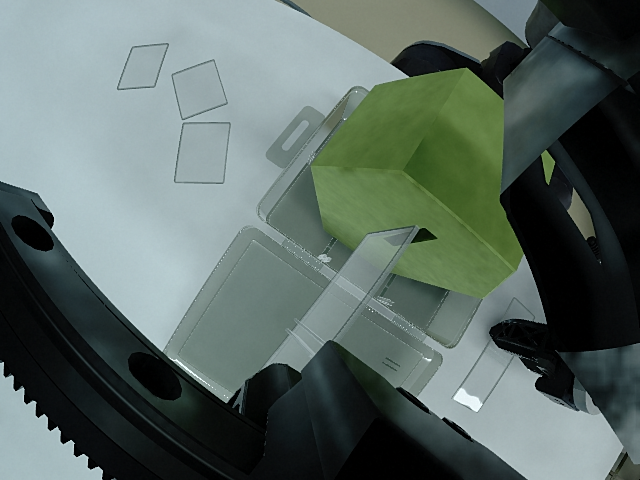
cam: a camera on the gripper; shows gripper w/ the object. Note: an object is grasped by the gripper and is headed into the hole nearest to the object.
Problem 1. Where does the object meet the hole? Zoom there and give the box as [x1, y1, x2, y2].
[210, 100, 500, 390]
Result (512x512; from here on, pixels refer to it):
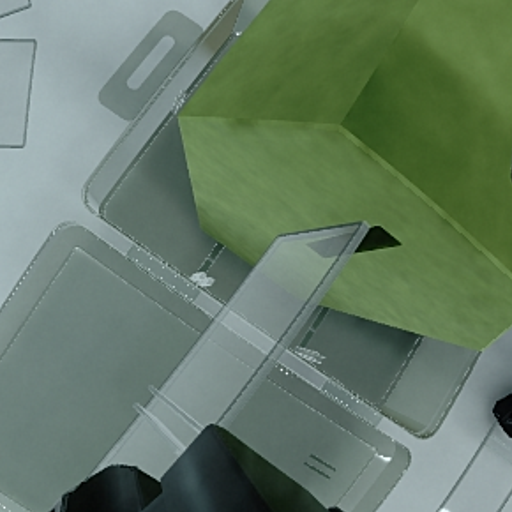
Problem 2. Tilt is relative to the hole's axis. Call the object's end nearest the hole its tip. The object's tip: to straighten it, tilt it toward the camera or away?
Toward, by 6°.
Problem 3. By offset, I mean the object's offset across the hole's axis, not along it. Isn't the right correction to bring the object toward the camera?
No
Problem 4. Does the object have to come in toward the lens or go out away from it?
out
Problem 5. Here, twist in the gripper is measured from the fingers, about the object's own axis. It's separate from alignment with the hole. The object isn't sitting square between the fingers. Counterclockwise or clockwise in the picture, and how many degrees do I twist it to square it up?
Counterclockwise, 8°
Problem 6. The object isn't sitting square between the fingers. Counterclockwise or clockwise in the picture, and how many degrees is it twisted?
Clockwise, 8°
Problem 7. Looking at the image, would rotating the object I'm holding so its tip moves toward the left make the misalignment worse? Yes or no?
No
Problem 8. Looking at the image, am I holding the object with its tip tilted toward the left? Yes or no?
No
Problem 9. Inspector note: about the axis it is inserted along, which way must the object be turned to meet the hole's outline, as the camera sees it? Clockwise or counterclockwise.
counterclockwise
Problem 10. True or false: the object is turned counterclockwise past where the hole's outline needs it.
False
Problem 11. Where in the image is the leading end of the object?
[318, 231]
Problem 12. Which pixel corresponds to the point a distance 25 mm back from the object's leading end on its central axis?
[255, 316]
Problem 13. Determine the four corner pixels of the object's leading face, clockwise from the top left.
[277, 234], [365, 220], [371, 226], [282, 239]
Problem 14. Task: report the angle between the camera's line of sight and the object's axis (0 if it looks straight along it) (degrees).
67
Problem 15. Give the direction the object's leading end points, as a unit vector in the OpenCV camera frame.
[0.61, -0.76, 0.23]
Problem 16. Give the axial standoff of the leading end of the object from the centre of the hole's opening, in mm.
3.3
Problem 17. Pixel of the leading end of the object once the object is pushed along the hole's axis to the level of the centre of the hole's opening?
[325, 219]
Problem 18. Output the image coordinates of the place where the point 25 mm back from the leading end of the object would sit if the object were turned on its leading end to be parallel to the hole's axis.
[259, 321]
